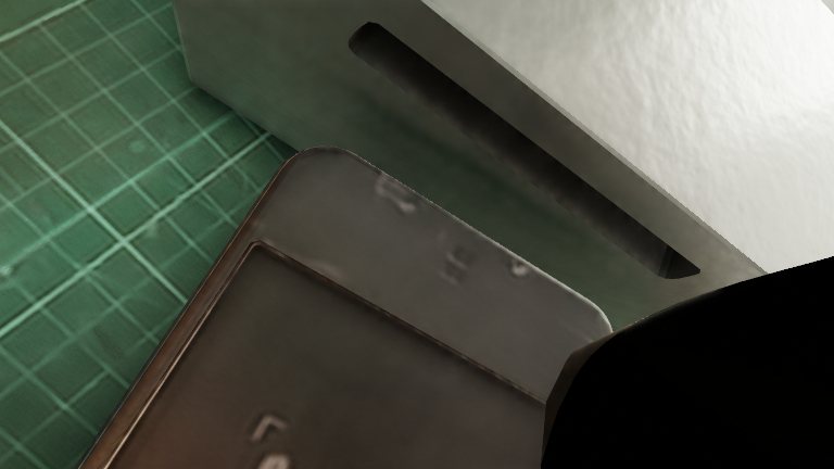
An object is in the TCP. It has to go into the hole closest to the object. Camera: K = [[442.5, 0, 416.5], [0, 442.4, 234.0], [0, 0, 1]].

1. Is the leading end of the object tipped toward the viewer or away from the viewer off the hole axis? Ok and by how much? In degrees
0°
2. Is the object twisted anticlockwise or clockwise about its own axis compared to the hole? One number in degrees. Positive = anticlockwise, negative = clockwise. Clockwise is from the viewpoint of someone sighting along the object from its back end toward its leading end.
5
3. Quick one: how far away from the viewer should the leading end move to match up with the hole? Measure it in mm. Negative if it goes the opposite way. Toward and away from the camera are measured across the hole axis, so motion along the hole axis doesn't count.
-10.5
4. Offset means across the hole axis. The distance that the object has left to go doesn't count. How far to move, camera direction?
10.5 mm toward the camera.
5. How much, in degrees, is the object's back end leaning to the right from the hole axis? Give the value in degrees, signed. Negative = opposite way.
0
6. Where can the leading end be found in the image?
(476, 228)
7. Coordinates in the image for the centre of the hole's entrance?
(539, 169)
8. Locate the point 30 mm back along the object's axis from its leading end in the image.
(399, 385)
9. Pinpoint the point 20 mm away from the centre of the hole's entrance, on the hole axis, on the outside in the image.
(491, 276)
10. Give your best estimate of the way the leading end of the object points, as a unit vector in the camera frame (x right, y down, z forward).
[0.45, -0.84, 0.30]
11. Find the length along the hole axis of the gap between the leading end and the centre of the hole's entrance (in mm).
9.9 mm
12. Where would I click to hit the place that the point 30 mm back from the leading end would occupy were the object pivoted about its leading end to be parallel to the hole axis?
(400, 385)
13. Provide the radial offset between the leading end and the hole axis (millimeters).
11.8 mm
